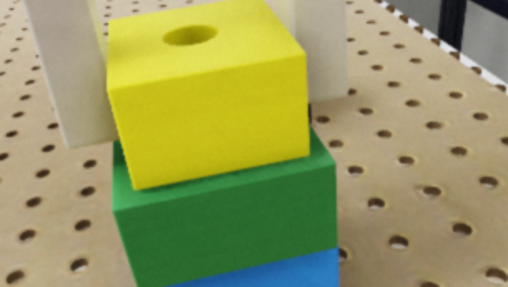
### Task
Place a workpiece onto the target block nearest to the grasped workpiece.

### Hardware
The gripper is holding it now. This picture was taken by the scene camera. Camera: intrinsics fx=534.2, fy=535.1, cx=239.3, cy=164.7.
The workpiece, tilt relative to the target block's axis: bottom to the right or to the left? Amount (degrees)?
left, 1°

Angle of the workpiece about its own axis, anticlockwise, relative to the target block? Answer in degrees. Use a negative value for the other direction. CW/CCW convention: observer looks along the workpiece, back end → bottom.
1

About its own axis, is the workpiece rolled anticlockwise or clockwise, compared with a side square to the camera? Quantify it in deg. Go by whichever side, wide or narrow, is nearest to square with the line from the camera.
anticlockwise, 4°

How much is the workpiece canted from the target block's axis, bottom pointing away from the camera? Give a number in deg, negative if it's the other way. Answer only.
0

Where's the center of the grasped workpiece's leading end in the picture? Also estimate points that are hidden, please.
(210, 127)

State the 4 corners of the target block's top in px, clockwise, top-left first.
(112, 104), (280, 72), (337, 163), (109, 210)

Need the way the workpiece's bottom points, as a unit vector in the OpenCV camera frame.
[0.10, 0.82, 0.56]

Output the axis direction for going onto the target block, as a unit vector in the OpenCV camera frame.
[0.12, 0.82, 0.56]

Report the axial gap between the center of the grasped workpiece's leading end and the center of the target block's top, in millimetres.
0.9 mm

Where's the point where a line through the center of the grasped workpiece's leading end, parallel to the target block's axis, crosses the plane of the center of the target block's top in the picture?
(210, 129)

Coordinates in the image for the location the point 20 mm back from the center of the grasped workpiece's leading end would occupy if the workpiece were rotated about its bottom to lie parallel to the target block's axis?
(200, 67)
